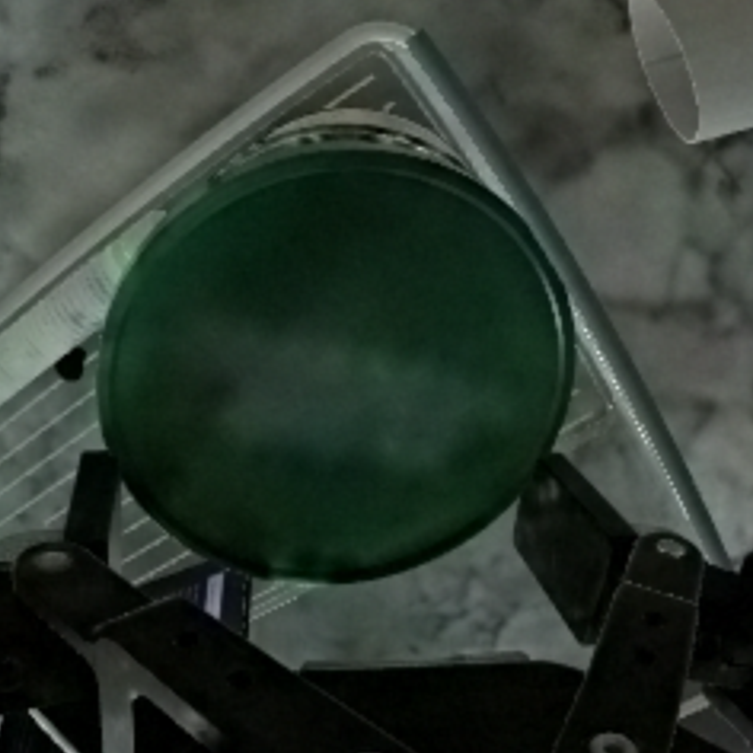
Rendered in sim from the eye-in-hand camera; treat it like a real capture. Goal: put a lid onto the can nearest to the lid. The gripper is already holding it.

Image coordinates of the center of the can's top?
(346, 312)
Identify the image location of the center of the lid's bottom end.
(340, 381)
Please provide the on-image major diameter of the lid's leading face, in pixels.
472
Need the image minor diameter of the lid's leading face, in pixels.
418
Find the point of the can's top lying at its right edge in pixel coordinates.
(533, 336)
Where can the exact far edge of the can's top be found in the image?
(327, 478)
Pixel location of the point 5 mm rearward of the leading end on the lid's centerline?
(345, 394)
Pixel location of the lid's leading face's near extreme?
(369, 141)
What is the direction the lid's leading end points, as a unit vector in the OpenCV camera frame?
[-0.04, -0.57, 0.82]
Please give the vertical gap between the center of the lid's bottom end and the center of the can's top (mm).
45.4
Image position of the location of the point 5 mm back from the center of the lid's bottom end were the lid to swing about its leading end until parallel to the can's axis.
(339, 392)
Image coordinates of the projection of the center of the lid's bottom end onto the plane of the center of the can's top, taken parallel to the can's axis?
(348, 305)
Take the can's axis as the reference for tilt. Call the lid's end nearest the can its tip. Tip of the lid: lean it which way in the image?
Right
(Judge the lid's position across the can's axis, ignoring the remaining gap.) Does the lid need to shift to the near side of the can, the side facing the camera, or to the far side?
far
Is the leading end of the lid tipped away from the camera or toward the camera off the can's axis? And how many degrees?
5° toward
